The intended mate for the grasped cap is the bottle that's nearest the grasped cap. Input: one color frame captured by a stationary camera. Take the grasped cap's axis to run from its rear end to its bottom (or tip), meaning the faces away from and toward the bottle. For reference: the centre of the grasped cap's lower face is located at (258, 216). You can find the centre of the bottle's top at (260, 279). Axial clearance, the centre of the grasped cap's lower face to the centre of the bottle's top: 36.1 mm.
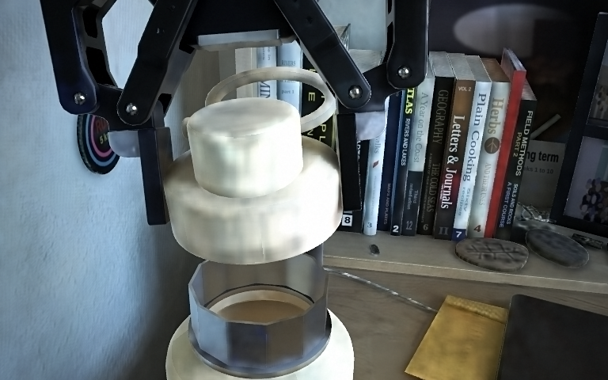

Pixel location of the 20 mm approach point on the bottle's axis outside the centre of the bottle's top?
(259, 242)
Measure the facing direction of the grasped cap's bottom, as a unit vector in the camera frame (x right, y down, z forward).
[0.06, 0.88, 0.47]
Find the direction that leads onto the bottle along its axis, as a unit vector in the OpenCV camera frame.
[-0.02, 0.90, 0.44]
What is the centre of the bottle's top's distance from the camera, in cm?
25.3 cm
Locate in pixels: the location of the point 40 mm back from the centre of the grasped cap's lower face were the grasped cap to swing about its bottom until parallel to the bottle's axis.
(256, 124)
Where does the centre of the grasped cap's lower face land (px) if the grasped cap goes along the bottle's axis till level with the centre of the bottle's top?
(259, 287)
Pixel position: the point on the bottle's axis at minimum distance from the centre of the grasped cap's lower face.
(258, 209)
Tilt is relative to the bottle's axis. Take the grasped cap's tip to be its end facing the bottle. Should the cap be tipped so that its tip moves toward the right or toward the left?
Its tip should move toward the left.
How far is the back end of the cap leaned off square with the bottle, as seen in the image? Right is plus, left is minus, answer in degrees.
-4.6°
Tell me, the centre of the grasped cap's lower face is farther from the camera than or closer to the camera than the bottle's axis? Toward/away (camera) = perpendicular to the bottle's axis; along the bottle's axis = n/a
closer
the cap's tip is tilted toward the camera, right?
no
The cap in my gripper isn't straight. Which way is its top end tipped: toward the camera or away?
Toward the camera.
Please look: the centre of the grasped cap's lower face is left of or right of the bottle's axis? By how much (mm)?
0 mm
